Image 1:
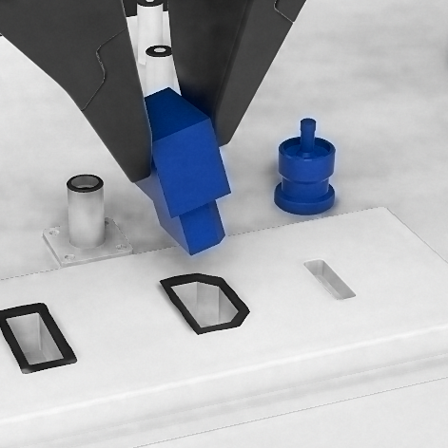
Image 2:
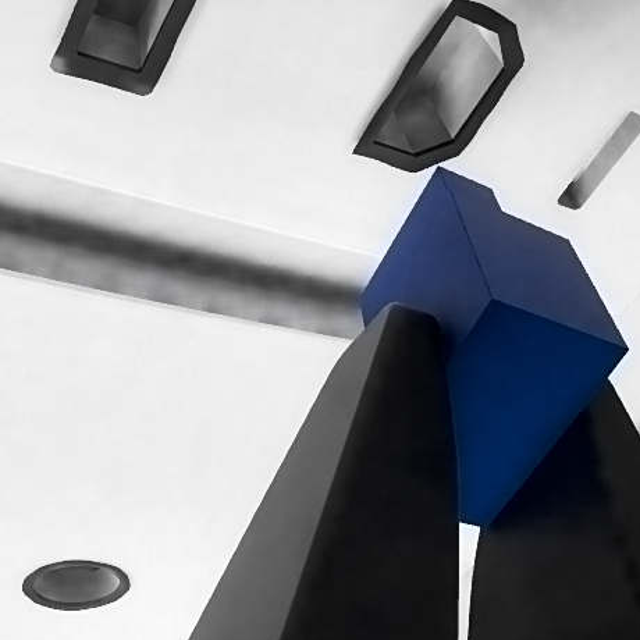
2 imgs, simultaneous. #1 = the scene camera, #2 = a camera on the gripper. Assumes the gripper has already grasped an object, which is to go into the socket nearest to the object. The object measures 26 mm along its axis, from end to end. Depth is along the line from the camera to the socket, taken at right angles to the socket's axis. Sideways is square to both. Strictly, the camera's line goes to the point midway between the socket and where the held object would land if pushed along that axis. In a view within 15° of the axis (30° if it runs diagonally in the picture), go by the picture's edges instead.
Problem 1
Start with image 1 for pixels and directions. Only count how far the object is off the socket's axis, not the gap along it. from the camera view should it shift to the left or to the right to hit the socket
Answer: to the right
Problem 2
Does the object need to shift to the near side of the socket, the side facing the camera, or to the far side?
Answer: far
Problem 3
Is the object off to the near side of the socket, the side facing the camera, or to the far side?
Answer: near
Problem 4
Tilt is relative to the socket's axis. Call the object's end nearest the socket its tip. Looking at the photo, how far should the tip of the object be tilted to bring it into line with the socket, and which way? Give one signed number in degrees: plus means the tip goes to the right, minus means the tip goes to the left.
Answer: -15°
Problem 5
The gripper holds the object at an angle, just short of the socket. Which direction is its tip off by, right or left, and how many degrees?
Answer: Right, 15 degrees
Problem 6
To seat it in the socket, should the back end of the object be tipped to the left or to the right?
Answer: right
